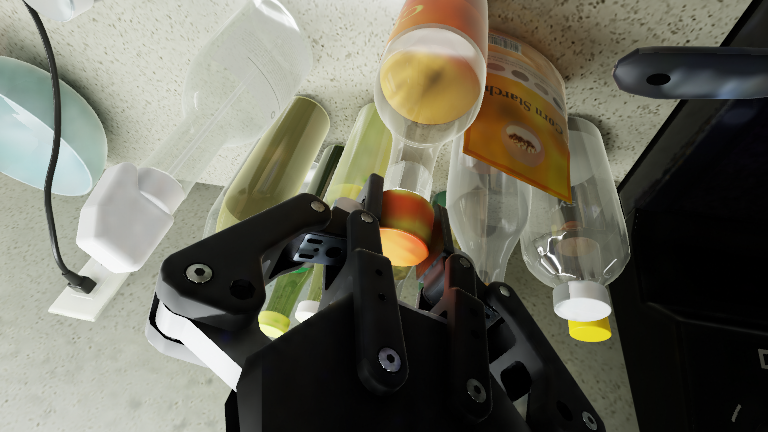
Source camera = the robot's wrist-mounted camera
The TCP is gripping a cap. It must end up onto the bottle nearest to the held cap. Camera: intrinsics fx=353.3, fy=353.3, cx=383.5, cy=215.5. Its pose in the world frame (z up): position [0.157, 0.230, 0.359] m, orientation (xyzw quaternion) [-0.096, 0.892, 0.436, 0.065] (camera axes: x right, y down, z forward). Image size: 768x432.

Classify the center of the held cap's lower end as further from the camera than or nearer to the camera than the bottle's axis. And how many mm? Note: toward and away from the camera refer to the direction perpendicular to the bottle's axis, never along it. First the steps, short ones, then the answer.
Leading end at (403, 209), bottle at (402, 205)
Gap along the axis ≈ 2.6 mm
Pushed straight on, it lands at (403, 205)
Its miss has a component of 0.7 px nearer to the camera
Scale that way ≈ 1.32 px/mm
Offset = 0.7 / 1.32 = 0.5 mm
=> 0.5 mm nearer
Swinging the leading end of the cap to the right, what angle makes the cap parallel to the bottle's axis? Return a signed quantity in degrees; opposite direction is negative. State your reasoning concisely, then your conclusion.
Leading end at (403, 209)
20 mm back along its center line: (394, 244)
If it were straight, that would be at (395, 243)
The difference has a component of 0.6 px to the left
At about 2.23 px/mm, that's 0.6 / 2.23 = 0.3 mm
Its tail end leans asin(0.3 / 20) = 1° that way, so its leading end points to the right
=> -1
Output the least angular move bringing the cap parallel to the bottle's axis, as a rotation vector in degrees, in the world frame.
[2, -1, 0]
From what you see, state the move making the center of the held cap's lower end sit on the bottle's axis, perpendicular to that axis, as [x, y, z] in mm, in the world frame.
[0.7, 0.6, 0.0]
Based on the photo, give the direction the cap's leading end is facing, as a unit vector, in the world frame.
[-0.01, -0.04, -1.00]
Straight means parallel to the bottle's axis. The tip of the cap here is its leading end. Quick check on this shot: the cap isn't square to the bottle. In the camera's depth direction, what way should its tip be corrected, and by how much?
Away from the camera, 2°
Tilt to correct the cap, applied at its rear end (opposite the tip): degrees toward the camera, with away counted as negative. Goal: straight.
2°
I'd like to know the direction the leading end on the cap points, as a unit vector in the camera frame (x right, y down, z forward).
[0.22, -0.78, 0.58]
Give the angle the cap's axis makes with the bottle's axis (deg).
2
